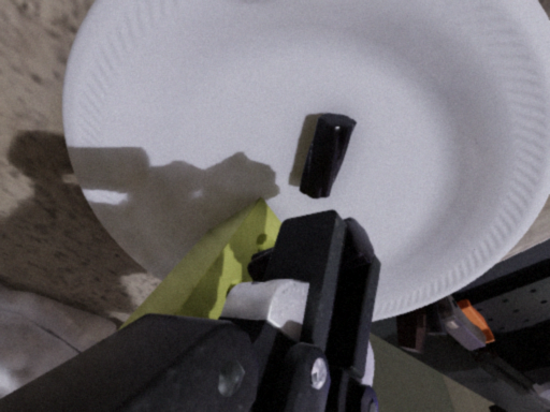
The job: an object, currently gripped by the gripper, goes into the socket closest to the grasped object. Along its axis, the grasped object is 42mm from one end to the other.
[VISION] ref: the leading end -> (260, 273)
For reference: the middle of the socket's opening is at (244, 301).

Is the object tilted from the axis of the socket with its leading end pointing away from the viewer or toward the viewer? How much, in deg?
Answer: 0°

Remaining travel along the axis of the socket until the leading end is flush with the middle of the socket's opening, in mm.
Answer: 10 mm

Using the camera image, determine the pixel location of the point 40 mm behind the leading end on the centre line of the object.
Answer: (356, 237)

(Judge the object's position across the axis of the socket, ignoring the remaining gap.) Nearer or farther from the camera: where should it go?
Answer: nearer

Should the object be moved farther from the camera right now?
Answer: No

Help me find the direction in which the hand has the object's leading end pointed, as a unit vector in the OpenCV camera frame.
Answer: [-0.79, 0.40, 0.48]

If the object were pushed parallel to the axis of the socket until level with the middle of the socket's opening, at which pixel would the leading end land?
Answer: (242, 281)

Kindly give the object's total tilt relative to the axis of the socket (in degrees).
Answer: 4°
